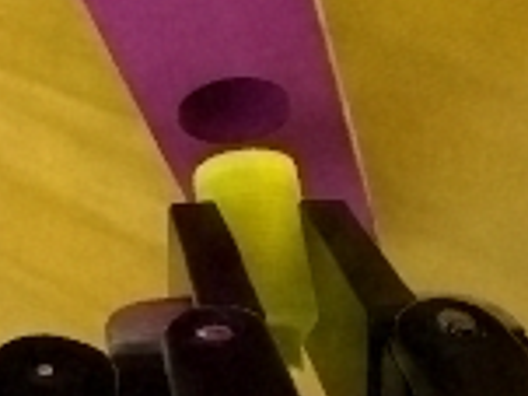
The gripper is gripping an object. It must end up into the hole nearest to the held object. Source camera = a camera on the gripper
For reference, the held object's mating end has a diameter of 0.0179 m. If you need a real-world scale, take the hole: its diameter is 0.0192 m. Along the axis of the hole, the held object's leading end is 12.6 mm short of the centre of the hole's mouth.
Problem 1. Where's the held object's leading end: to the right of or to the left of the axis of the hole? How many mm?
0.2 mm right
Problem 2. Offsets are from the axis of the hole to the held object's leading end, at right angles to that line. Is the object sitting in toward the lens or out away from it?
in
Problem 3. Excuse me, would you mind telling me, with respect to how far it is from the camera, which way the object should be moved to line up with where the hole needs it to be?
Farther from the camera
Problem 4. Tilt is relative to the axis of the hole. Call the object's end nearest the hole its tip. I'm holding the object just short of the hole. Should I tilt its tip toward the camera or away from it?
Away from the camera.
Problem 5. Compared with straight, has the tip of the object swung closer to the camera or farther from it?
closer
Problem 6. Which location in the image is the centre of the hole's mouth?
(234, 112)
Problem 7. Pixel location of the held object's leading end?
(244, 171)
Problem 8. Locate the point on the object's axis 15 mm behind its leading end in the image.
(256, 262)
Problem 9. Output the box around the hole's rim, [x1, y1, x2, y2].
[176, 77, 292, 144]
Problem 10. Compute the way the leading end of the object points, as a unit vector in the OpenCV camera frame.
[-0.03, -0.84, 0.54]
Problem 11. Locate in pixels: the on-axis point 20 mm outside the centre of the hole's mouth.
(249, 218)
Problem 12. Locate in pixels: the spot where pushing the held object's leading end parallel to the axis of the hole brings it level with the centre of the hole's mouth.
(234, 106)
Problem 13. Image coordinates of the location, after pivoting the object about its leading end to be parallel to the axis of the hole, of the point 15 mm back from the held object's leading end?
(256, 257)
